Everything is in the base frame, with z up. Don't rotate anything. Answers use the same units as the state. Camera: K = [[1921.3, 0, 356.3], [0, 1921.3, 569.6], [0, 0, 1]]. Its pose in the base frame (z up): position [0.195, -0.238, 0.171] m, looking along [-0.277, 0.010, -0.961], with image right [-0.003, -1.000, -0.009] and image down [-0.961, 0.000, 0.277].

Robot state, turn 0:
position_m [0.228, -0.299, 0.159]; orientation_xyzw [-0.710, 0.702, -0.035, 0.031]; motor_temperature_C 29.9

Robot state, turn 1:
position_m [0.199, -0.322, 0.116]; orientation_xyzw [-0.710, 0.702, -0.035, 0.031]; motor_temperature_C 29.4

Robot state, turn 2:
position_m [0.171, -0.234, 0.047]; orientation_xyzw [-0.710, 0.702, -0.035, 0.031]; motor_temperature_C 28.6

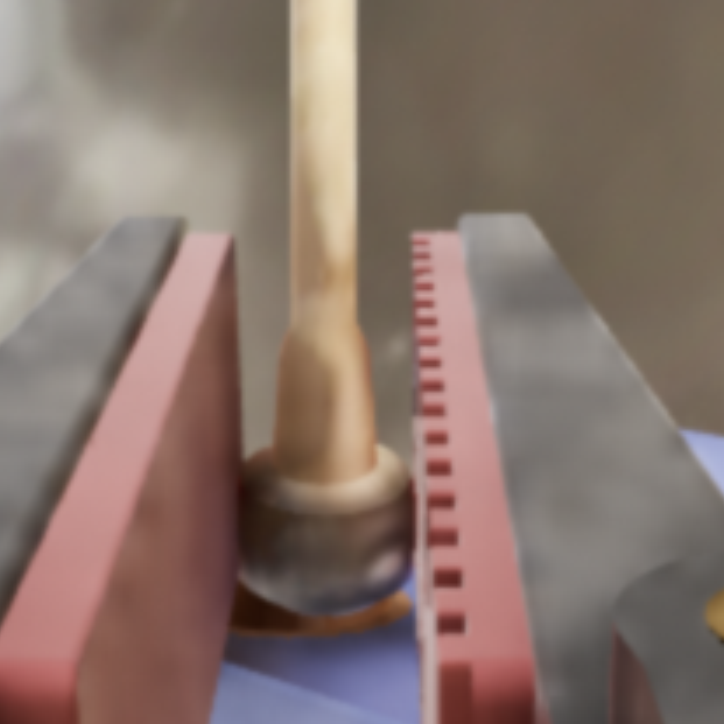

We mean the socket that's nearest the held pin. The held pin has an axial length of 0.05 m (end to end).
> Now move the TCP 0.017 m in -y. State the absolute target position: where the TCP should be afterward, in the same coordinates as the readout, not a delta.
[0.171, -0.251, 0.047]
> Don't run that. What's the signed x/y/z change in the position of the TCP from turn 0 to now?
[-0.057, 0.065, -0.112]
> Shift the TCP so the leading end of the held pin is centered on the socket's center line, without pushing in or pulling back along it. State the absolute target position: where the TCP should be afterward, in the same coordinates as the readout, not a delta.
[0.171, -0.232, 0.043]
